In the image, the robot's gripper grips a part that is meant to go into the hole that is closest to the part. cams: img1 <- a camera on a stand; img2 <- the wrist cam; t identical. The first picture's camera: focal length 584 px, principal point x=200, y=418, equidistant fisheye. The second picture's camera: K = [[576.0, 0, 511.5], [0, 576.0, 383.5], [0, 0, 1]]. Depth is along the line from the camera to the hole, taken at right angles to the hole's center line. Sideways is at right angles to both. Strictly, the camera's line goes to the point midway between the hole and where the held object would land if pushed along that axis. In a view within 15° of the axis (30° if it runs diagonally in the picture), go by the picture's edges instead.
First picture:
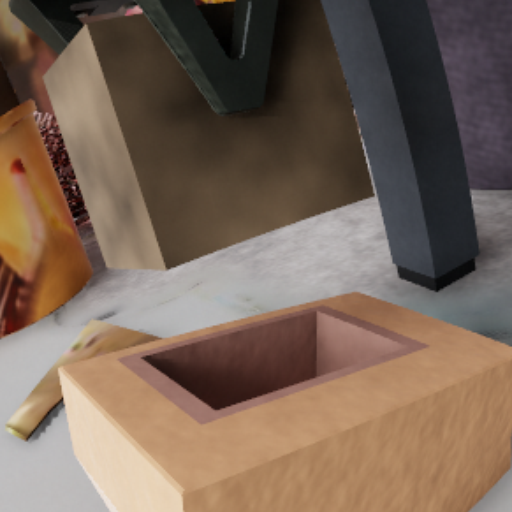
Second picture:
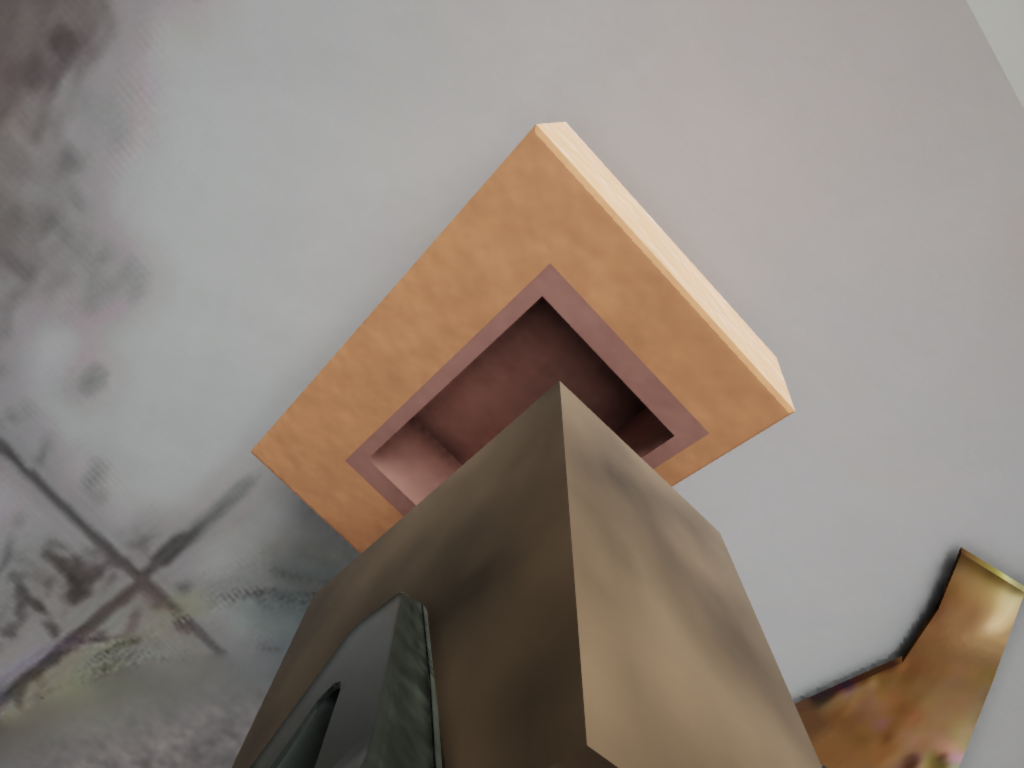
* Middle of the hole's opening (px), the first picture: x=276, y=350
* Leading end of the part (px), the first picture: x=239, y=229
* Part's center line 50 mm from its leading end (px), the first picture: x=196, y=86
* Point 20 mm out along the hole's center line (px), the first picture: x=275, y=295
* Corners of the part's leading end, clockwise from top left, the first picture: x=107, y=268, x=287, y=203, x=375, y=196, x=166, y=270
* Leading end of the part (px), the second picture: x=506, y=565
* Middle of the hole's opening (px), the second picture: x=506, y=448
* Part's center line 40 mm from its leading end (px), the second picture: x=493, y=738
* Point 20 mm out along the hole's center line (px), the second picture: x=485, y=487
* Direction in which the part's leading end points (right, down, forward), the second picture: [0.04, -0.42, 0.91]
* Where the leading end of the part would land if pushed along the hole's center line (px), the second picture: x=546, y=466
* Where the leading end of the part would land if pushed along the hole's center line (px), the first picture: x=244, y=345
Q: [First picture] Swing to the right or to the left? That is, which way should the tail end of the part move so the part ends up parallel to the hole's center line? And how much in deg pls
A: Right, 13°
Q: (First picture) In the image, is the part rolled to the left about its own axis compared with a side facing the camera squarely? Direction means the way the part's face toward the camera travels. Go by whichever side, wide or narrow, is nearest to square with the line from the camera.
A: No
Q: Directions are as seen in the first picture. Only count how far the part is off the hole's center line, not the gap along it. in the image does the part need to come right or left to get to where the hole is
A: right
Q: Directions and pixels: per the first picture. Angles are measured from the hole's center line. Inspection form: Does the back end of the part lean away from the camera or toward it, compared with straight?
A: The back end leans 2° away from the camera.
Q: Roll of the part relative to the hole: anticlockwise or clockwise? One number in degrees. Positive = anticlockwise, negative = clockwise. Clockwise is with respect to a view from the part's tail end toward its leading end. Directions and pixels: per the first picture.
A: -1
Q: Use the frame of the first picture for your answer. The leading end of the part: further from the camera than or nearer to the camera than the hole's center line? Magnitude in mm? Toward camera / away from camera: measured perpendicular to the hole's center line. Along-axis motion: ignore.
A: Further, 6 mm
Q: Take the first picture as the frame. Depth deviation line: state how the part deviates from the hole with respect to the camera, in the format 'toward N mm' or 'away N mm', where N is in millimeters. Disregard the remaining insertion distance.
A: away 6 mm
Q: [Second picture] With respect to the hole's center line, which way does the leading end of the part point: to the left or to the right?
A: Left
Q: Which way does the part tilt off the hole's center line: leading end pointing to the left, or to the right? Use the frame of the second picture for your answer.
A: Left
